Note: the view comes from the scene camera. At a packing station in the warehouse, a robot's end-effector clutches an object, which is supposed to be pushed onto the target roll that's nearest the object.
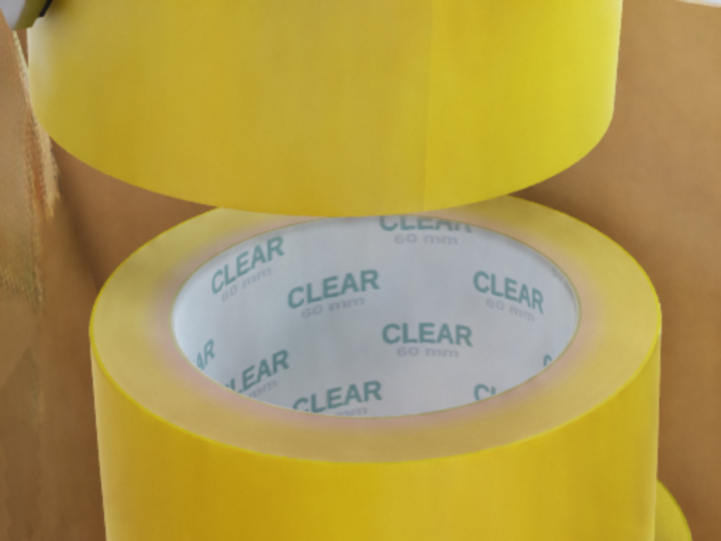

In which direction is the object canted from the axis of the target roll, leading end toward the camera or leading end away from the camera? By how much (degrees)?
Toward, 1.6°
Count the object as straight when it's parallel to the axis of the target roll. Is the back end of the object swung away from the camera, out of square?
Yes
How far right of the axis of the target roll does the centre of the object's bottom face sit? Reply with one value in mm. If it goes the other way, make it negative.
-9.5
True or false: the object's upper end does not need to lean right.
true
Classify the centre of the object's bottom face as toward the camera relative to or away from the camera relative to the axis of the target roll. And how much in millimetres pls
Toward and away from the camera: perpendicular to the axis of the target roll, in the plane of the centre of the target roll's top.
Away, 3.6 mm
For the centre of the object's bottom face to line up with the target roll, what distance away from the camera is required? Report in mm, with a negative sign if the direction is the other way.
-3.6
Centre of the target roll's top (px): (374, 309)
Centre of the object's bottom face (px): (322, 90)
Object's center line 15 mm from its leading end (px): (323, 21)
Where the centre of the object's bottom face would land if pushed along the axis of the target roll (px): (329, 301)
